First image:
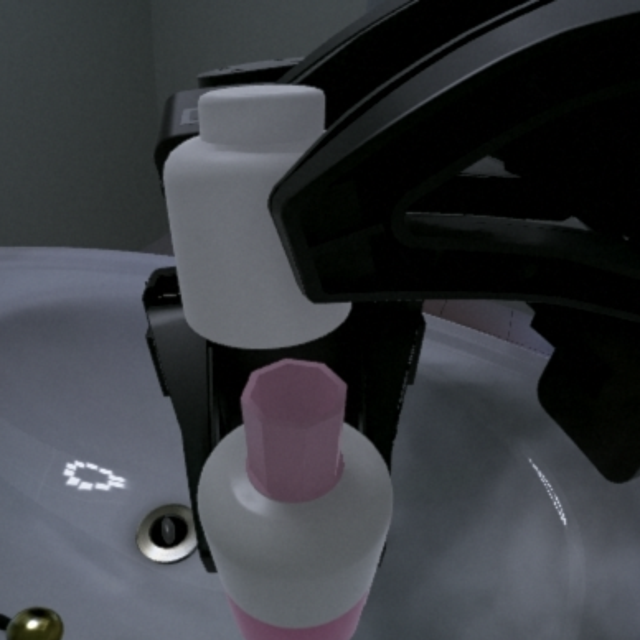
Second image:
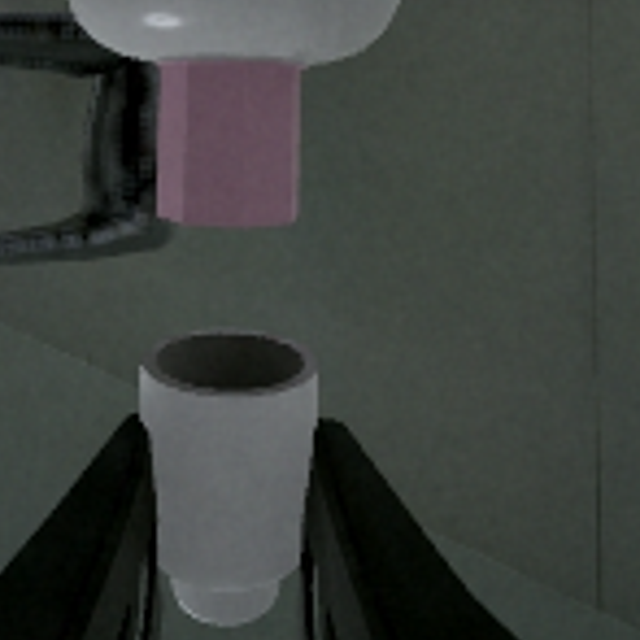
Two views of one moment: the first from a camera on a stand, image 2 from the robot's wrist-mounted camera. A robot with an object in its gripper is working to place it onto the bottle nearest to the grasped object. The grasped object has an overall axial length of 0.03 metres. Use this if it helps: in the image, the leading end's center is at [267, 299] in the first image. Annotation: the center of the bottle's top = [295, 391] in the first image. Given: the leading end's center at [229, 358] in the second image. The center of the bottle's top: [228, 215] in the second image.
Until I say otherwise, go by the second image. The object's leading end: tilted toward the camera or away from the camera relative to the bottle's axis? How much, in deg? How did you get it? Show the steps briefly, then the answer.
Leading end at [229, 358]
20 mm back along its center line: [226, 512]
If it were straight, that would be at [227, 513]
The difference has a component of 1.1 px away from the camera
At about 4.55 px/mm, that's 1.1 / 4.55 = 0.2 mm
Its rear end leans asin(0.2 / 20) = 1° that way, so its leading end points toward the camera
Answer: 1° toward
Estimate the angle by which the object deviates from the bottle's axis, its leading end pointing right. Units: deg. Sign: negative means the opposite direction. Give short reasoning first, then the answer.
Leading end at [229, 358]
20 mm back along its center line: [226, 512]
If it were straight, that would be at [227, 513]
The difference has a component of 0.4 px left
At about 7.55 px/mm, that's 0.4 / 7.55 = 0.1 mm
Its rear end leans asin(0.1 / 20) = 0° that way
Answer: 0
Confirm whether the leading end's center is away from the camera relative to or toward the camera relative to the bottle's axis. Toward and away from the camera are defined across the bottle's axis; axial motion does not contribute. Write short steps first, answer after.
The second image: leading end at [229, 358], bottle at [228, 215]
The first image: leading end at [267, 299], bottle at [295, 391]
Let g be the gap along the axis, d the offset away from the second image's camera, and s the offset to the right in the second image
s ≈ 0.5 mm
In the second image it looks 18.7 mm out along the axis: 0.99 g - 0.15 d = 18.7
In the first image it looks -4.1 mm across the axis (right is positive): -0.93 d + 0.37 s = -4.1
Solving: g = 19.6 mm, d = 4.6 mm
Answer: Away
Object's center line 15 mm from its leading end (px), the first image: [263, 200]
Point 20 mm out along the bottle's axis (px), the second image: [226, 374]
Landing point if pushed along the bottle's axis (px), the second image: [232, 210]
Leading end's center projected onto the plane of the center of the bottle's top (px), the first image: [271, 399]
